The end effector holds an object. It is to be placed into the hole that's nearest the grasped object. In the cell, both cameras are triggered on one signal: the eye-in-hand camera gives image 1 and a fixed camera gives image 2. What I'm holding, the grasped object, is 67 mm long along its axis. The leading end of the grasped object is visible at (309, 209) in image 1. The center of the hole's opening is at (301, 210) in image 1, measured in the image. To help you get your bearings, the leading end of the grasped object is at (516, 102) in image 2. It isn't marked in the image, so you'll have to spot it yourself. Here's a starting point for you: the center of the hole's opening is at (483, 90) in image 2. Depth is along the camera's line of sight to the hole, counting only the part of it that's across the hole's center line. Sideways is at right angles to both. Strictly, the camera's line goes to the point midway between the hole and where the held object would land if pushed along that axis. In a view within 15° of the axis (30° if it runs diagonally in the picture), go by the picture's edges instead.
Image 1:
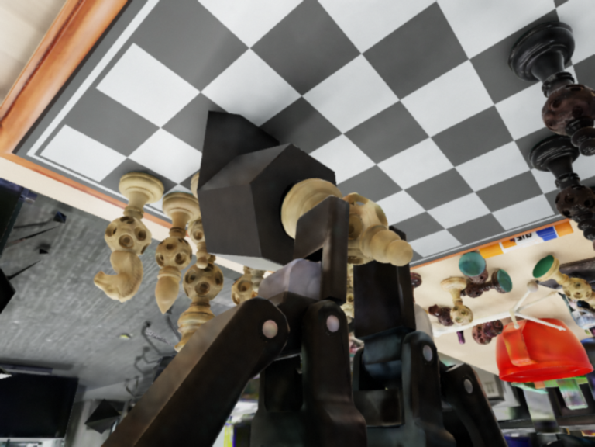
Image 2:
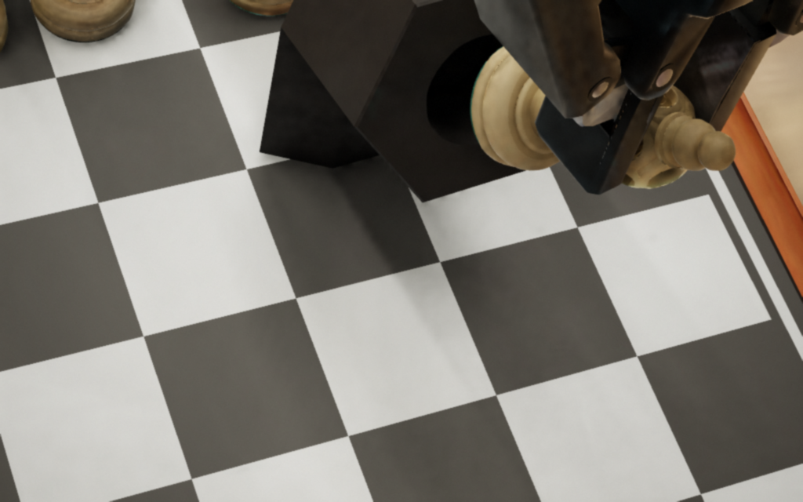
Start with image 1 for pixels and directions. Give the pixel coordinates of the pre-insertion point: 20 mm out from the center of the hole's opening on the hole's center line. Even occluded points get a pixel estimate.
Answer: (333, 209)

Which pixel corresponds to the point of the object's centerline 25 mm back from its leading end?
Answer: (336, 221)

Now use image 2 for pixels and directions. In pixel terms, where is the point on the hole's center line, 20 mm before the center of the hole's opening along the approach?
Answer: (523, 137)

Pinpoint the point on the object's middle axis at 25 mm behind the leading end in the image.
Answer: (590, 121)

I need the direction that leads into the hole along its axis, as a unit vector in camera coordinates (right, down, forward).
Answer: [-0.41, -0.58, 0.71]

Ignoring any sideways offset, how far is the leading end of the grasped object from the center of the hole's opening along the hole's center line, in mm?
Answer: 9.2 mm

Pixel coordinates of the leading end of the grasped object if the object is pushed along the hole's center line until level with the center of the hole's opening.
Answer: (498, 81)

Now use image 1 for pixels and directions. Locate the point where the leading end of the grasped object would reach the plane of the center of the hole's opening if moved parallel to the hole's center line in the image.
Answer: (295, 210)

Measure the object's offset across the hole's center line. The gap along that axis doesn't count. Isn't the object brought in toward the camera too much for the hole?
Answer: Yes

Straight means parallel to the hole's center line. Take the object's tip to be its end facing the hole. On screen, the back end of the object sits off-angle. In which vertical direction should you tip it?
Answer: Up

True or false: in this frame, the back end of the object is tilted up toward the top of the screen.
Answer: False

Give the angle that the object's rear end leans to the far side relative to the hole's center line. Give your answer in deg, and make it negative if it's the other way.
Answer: -21

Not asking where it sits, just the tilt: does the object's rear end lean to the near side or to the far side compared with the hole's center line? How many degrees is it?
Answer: 21° to the near side

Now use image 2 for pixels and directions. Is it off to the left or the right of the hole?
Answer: right

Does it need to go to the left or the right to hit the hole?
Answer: left
